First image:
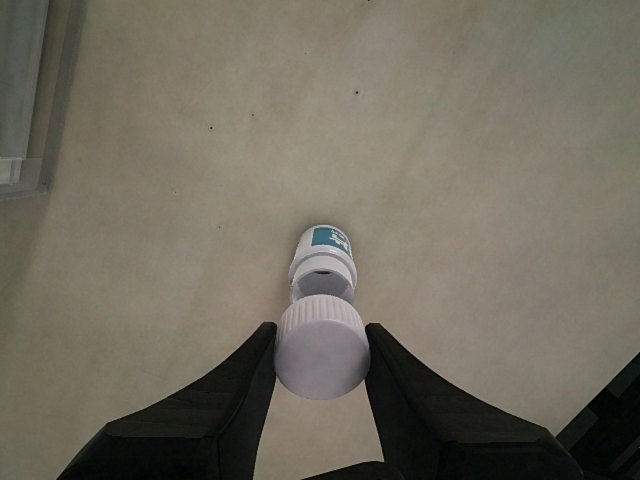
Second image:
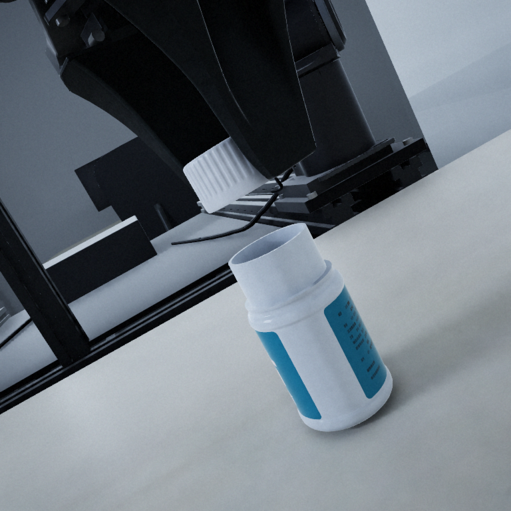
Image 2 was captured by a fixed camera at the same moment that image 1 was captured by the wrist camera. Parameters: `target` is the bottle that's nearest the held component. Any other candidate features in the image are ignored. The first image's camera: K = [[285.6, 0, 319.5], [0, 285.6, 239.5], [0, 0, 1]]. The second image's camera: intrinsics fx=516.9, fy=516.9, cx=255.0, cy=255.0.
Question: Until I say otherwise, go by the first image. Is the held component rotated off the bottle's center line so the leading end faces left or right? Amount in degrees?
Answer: Left, 4 degrees
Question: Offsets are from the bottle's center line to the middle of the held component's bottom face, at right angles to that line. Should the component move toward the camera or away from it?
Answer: toward
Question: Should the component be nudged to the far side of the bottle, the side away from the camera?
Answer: No
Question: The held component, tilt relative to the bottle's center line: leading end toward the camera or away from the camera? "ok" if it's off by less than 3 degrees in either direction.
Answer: ok
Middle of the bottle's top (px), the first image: (321, 298)
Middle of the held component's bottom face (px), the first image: (320, 332)
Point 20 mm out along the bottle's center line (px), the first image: (321, 322)
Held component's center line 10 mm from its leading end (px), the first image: (321, 348)
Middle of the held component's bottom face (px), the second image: (252, 187)
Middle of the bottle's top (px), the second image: (266, 243)
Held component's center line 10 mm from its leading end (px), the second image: (237, 162)
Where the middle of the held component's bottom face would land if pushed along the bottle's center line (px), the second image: (277, 236)
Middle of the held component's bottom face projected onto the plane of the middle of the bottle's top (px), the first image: (321, 307)
